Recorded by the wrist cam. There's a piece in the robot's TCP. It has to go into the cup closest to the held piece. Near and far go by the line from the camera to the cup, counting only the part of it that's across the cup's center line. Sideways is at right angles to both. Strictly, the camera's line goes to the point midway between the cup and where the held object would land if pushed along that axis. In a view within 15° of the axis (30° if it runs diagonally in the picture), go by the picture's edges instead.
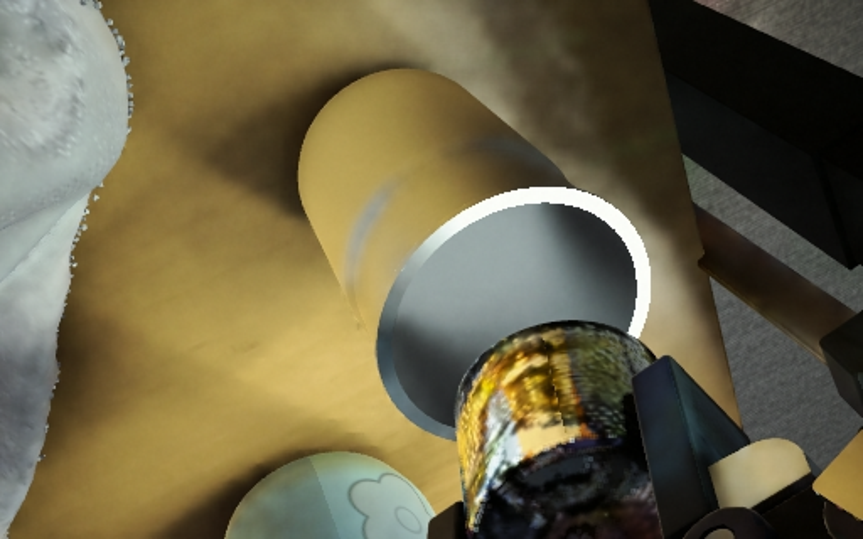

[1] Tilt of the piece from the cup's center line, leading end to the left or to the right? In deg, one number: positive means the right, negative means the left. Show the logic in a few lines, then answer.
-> Leading end at (560, 403)
30 mm back along its center line: (594, 535)
If it were straight, that would be at (645, 517)
The difference has a component of 51.8 px to the left
At about 6.59 px/mm, that's 51.8 / 6.59 = 7.9 mm
Its back end leans asin(7.9 / 30) = 15° that way, so its leading end points to the right
So: 15
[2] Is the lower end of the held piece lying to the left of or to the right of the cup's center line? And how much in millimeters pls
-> Left, 3.0 mm
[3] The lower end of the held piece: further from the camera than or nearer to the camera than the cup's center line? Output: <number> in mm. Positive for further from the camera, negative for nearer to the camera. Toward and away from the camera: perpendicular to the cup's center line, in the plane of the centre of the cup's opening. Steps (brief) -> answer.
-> Leading end at (560, 403), cup at (517, 322)
Gap along the axis ≈ 22.9 mm
Pushed straight in, it lands at (509, 336)
Its miss has a component of 5.9 px further from the camera
Scale that way ≈ 3.93 px/mm
Offset = 5.9 / 3.93 = 1.5 mm
So: 1.5
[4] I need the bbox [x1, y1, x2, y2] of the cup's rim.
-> [391, 200, 635, 430]
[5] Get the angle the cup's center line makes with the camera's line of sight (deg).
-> 40°
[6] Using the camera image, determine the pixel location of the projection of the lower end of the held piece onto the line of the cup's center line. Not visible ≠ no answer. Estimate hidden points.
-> (569, 388)
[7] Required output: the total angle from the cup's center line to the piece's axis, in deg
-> 16°
